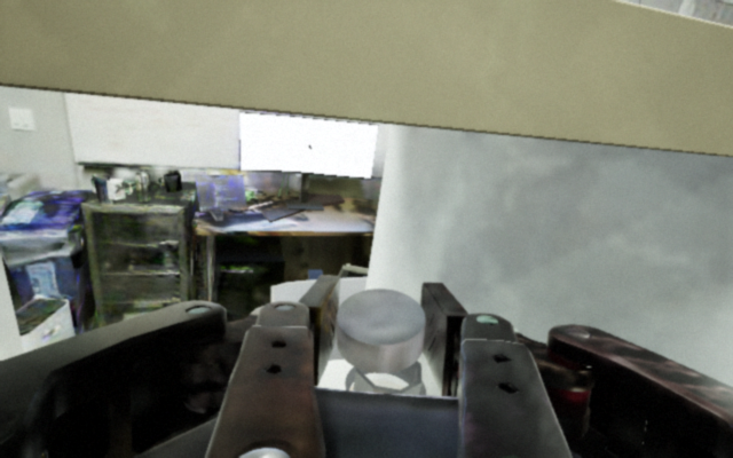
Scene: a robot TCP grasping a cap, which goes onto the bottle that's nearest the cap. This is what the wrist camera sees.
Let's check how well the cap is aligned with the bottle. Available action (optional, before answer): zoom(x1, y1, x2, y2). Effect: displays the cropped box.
zoom(290, 260, 470, 440)
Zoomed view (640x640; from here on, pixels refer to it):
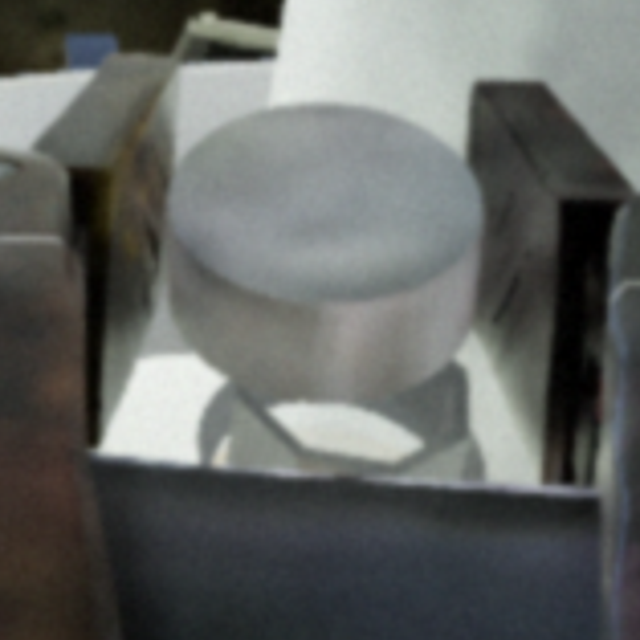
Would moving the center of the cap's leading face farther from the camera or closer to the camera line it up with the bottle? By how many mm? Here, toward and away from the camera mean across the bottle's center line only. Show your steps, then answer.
Bottom at (321, 289), bottle at (354, 382)
Gap along the axis ≈ 7.9 mm
Pushed straight on, it lands at (309, 359)
Its miss has a component of 13.7 px farther from the camera
Scale that way ≈ 7.28 px/mm
Offset = 13.7 / 7.28 = 1.9 mm
Answer: Closer, 1.9 mm
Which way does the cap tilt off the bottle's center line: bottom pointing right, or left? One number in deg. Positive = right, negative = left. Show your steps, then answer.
Bottom at (321, 289)
10 mm back along its center line: (324, 201)
If it were straight, that would be at (337, 196)
The difference has a component of 12.0 px left
At about 11.44 px/mm, that's 12.0 / 11.44 = 1.0 mm
Its upper end leans asin(1.0 / 10) = 6° that way, so its bottom points right
Answer: 6
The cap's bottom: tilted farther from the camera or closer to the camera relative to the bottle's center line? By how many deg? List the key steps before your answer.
If it were straight, the cap would be seen about 53° from end-on
It's seen about 48° from end-on
Its upper end leans 53 - 48 = 5° closer to the camera, so its bottom points farther from the camera
Answer: Farther, 5°
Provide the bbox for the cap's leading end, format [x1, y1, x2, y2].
[168, 193, 476, 406]
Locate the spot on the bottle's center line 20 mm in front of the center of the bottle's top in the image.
(389, 197)
